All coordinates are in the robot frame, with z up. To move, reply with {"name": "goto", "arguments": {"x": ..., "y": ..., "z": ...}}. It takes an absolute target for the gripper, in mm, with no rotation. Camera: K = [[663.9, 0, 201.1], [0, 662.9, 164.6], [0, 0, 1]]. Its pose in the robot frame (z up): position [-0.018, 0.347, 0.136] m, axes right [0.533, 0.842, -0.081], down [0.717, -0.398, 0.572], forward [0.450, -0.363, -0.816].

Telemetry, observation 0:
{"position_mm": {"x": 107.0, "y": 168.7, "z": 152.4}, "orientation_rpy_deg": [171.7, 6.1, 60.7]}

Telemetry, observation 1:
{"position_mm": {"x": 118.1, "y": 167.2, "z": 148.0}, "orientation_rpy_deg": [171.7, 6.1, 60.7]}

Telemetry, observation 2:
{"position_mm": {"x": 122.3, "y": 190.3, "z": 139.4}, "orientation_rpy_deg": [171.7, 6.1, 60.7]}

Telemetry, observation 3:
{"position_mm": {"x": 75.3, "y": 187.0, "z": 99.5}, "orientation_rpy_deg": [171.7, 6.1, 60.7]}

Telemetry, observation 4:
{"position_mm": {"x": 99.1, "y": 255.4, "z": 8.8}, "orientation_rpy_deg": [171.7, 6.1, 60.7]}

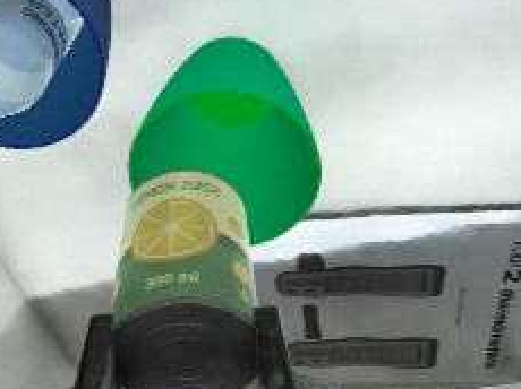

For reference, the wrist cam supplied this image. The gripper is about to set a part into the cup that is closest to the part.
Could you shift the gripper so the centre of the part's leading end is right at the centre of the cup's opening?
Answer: {"name": "goto", "arguments": {"x": 112.8, "y": 260.8, "z": -28.3}}
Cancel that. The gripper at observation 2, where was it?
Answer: {"x": 122.3, "y": 190.3, "z": 139.4}
